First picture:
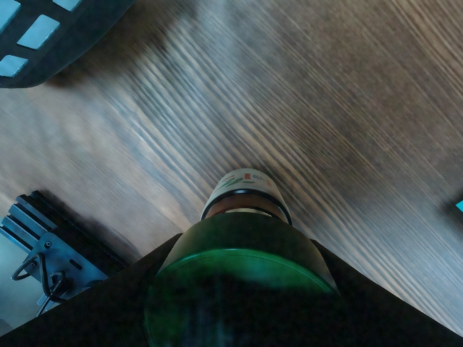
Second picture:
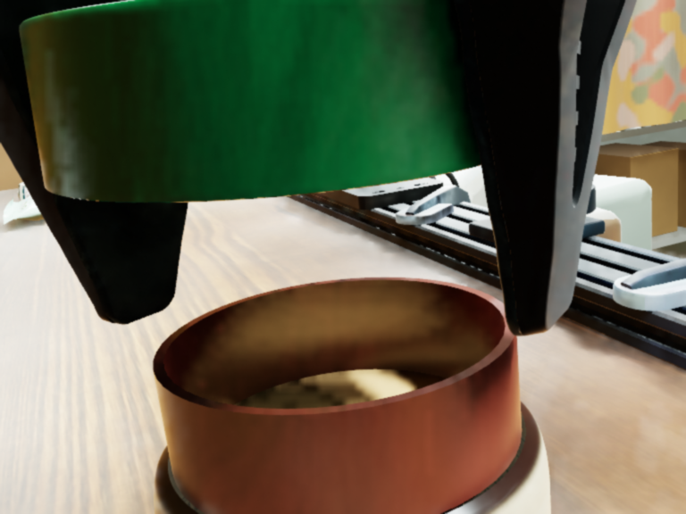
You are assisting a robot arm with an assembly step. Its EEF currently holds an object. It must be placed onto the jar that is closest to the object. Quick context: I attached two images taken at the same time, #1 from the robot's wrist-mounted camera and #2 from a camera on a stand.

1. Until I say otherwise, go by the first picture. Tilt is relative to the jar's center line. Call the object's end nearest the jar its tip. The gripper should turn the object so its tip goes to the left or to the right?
So the tip goes to the left.
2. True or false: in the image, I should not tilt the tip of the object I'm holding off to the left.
False
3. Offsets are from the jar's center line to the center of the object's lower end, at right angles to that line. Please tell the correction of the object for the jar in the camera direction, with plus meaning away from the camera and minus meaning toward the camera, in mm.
+7.4 mm
